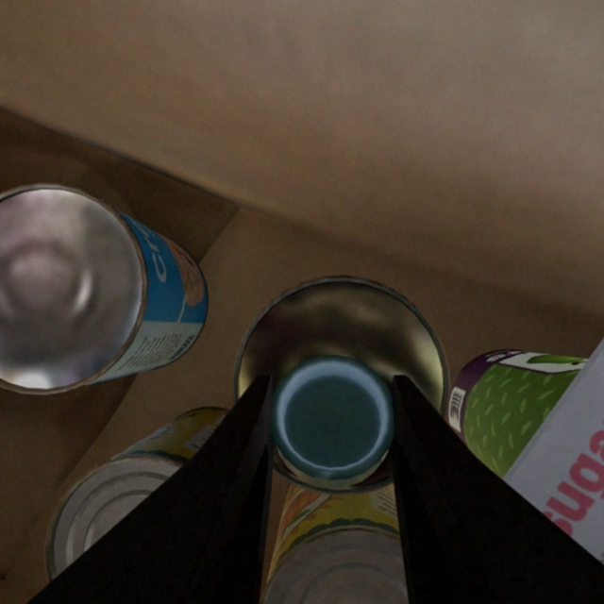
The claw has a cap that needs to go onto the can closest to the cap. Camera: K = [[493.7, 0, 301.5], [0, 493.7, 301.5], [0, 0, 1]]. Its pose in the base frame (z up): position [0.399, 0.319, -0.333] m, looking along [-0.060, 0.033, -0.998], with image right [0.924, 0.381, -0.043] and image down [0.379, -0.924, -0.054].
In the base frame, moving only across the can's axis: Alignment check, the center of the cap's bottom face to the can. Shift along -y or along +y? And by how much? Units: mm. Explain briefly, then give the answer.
Move right ≈ 2.4 mm, along [0.92, 0.38, 0.00]
Move toward the bottom of the picture ≈ -9.0 mm, along [0.38, -0.92, 0.00]
y: 2.4 × 0.38 + -9.0 × -0.92 = 9.2 mm
Answer: +y, 9.2 mm

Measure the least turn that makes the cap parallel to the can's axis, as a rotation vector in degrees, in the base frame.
[24, 10, 0]

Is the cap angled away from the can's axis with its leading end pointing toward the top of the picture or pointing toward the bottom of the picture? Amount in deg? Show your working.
Leading end at (331, 426)
10 mm back along its center line: (332, 414)
If it were straight, that would be at (332, 435)
The difference has a component of 19.9 px toward the top of the picture
At about 4.6 px/mm, that's 19.9 / 4.6 = 4.3 mm
Its tail end leans asin(4.3 / 10) = 25° that way, so its leading end points toward the bottom of the picture
Answer: Down, 25°

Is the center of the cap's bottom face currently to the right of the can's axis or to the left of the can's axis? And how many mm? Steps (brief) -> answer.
Leading end at (331, 426), can at (340, 383)
Gap along the axis ≈ 11.6 mm
Pushed straight on, it lands at (331, 417)
Its miss has a component of 9.0 px left
Scale that way ≈ 3.81 px/mm
Offset = 9.0 / 3.81 = 2.4 mm
Answer: Left, 2.4 mm

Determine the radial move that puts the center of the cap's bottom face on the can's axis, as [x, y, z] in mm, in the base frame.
[-1.2, 9.2, 0.0]

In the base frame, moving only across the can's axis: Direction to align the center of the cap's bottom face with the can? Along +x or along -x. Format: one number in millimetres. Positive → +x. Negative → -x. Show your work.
Move right ≈ 2.4 mm, along [0.92, 0.38, 0.00]
Move toward the bottom of the picture ≈ -9.0 mm, along [0.38, -0.92, 0.00]
x: 2.4 × 0.92 + -9.0 × 0.38 = -1.2 mm
Answer: -1.2

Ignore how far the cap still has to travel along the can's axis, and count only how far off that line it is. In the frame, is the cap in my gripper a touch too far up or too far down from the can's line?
down

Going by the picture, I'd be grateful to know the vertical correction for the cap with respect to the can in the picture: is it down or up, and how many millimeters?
Up, 9.0 mm

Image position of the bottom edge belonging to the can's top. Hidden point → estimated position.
(340, 488)

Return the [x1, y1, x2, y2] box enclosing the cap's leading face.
[273, 371, 391, 488]

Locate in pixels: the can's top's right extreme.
(443, 383)

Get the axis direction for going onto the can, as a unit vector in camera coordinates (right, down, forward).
[0.04, 0.05, 1.00]

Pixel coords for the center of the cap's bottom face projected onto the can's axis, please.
(341, 388)
